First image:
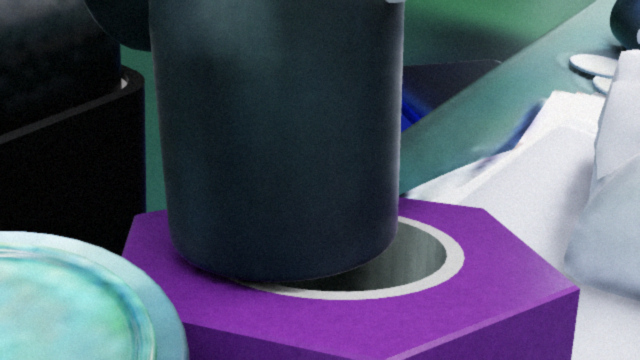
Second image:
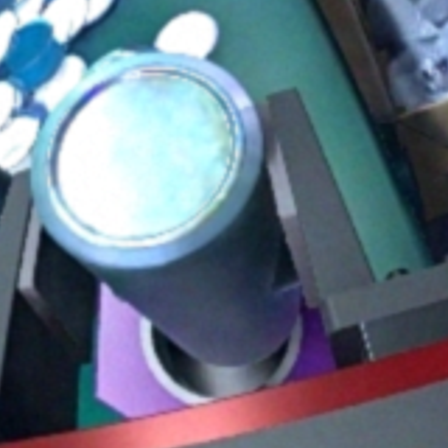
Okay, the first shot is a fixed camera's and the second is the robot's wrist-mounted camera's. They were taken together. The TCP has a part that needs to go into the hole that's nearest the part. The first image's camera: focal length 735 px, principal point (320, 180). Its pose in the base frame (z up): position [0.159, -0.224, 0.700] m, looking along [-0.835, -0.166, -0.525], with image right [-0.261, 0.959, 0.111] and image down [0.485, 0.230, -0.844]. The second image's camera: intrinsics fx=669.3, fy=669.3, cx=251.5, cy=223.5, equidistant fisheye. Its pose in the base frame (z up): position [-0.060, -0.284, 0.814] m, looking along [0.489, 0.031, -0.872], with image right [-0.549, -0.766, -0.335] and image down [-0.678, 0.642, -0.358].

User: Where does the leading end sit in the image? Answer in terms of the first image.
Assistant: (284, 230)

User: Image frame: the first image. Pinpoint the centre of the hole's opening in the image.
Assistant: (332, 245)

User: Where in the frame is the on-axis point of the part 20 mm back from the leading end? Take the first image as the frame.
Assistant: (281, 140)

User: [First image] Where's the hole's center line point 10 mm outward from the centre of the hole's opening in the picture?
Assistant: (333, 201)

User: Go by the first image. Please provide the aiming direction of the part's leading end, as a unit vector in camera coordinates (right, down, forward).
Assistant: [0.01, 0.93, 0.38]

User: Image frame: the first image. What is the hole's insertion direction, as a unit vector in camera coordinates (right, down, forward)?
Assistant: [-0.03, 0.97, 0.26]

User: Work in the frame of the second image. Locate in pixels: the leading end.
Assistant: (231, 299)

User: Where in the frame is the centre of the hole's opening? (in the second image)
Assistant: (220, 328)

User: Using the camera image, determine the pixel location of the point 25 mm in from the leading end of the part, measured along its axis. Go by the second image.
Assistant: (218, 278)

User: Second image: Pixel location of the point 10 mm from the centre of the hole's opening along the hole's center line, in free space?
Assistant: (216, 325)

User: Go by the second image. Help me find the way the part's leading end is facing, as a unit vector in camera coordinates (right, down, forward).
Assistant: [0.13, 0.36, 0.92]

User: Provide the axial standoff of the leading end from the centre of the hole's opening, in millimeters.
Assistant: 4

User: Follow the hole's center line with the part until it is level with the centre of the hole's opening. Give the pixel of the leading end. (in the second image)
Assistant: (232, 301)

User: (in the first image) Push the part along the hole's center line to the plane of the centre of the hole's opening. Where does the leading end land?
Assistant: (284, 248)

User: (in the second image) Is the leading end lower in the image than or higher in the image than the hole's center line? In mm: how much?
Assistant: 10 mm higher

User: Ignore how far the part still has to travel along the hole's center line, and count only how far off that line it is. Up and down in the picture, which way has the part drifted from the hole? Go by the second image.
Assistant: Up

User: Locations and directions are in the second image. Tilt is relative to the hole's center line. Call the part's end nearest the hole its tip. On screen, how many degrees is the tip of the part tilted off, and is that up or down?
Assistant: 6°, down
